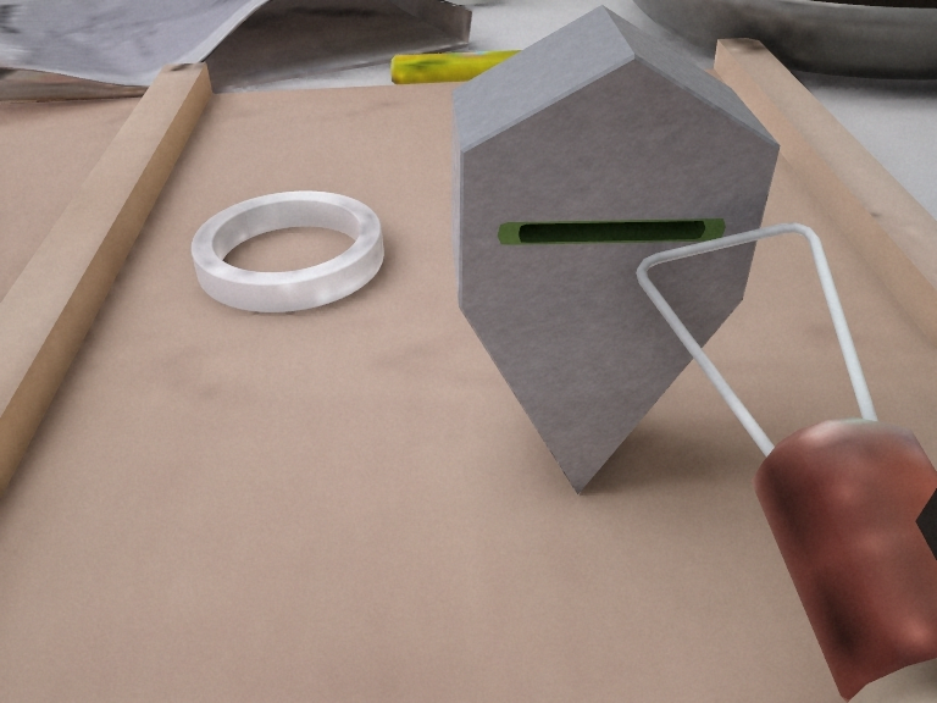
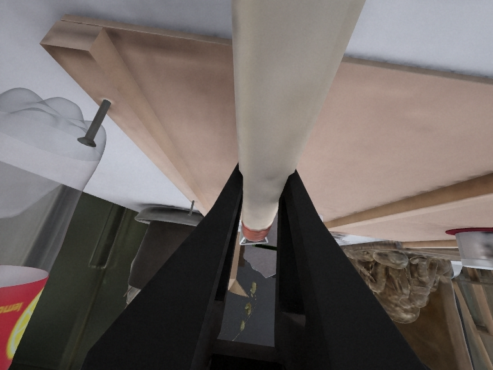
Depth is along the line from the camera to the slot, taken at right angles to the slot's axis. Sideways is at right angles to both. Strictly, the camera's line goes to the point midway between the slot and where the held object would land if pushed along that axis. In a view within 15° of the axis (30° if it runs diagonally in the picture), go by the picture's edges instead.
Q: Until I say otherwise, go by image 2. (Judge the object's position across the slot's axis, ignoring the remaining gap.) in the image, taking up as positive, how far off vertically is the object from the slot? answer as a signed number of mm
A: +4.3 mm
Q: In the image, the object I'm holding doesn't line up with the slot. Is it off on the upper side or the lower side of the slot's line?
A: upper
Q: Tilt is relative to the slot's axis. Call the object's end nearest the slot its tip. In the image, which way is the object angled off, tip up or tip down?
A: Tip down
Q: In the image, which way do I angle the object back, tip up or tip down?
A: Tip up
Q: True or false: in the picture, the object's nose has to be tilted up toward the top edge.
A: True
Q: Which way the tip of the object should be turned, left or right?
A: It should be turned to the left.
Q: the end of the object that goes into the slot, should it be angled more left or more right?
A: left
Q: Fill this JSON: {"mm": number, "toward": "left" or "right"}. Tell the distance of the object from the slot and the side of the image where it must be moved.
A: {"mm": 19.7, "toward": "right"}
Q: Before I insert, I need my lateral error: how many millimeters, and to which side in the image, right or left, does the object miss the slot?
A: 19.7 mm, left
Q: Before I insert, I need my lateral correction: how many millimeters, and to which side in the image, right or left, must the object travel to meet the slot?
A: 19.7 mm, right
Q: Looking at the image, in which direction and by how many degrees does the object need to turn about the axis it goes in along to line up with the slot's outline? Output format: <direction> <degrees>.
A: clockwise 13.0
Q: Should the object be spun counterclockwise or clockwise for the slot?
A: Clockwise
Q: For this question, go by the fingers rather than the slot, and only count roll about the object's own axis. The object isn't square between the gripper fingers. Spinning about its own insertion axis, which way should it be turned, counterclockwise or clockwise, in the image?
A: clockwise
